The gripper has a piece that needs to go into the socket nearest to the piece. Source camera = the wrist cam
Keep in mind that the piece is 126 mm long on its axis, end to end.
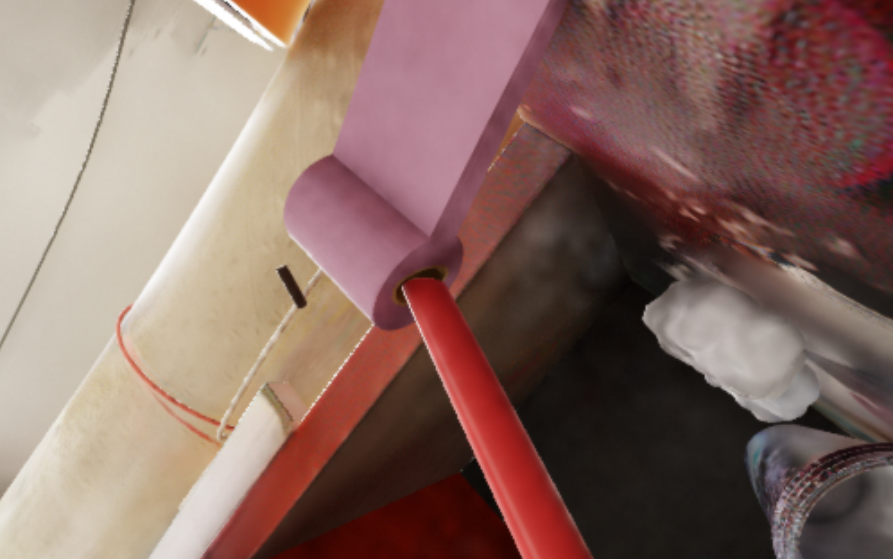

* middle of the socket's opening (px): (420, 285)
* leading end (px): (421, 284)
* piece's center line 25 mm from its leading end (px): (460, 361)
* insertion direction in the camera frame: [-0.65, -0.63, 0.42]
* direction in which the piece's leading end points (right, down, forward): [-0.38, -0.79, 0.48]
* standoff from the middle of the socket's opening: 1.9 mm
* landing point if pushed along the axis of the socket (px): (417, 280)
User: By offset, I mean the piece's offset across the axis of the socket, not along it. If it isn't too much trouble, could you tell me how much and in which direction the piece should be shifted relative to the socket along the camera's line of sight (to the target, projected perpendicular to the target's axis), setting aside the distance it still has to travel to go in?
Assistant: 3.6 mm away from the camera
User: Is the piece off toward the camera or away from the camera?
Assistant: toward the camera
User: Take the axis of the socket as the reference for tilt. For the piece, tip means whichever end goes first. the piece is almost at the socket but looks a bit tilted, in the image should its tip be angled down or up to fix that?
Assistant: its tip should be angled down.
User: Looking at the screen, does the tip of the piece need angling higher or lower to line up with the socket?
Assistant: Lower
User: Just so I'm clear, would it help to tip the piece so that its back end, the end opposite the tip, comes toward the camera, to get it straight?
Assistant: No
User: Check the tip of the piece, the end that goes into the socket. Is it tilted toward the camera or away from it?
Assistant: Away from it
